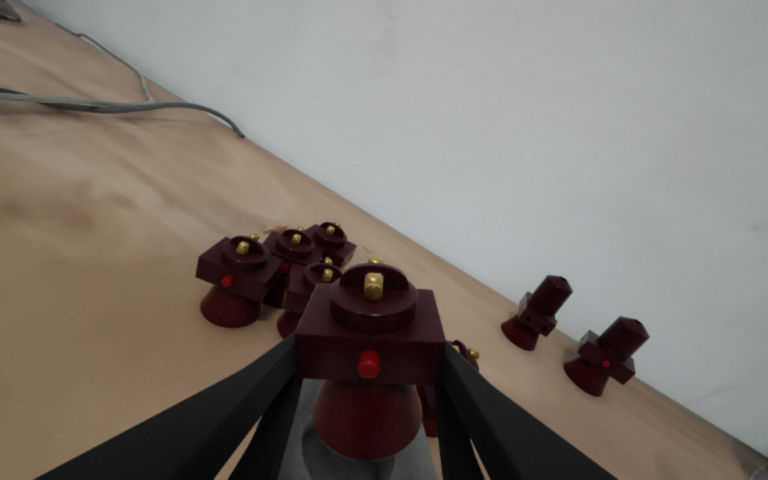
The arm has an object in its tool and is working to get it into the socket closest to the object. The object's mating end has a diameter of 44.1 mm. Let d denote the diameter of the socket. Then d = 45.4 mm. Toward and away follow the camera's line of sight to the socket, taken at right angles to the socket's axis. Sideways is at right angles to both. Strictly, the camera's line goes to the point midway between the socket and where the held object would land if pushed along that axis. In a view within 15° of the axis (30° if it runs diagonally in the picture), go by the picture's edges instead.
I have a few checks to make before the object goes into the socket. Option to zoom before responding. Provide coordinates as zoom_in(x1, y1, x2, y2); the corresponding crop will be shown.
zoom_in(240, 170, 550, 480)
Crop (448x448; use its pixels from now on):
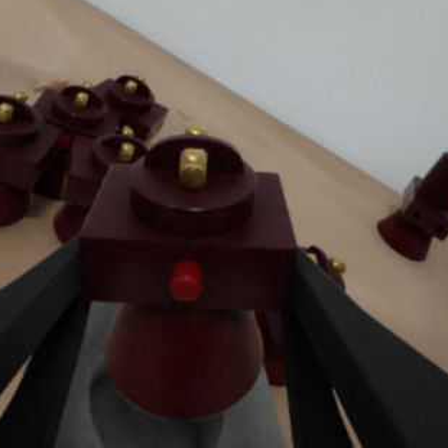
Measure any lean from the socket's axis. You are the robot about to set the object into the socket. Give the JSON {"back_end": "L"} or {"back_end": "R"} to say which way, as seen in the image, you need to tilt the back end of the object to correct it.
{"back_end": "R"}
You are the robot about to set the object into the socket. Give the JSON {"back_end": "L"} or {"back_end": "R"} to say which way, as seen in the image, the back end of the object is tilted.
{"back_end": "L"}
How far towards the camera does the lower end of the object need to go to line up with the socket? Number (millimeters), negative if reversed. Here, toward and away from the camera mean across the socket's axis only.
-6.1
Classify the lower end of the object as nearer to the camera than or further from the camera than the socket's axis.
nearer
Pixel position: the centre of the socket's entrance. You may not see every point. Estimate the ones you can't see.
(159, 395)
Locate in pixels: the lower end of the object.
(184, 343)
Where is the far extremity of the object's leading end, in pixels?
(215, 291)
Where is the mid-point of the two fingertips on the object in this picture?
(189, 255)
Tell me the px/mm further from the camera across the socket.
3.0
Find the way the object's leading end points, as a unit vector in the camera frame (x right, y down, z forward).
[-0.06, 0.94, 0.35]
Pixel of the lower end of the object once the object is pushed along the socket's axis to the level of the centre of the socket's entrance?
(145, 408)
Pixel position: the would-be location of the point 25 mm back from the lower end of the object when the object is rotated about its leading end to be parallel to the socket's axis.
(219, 284)
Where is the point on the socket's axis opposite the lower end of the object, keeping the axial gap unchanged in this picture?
(197, 331)
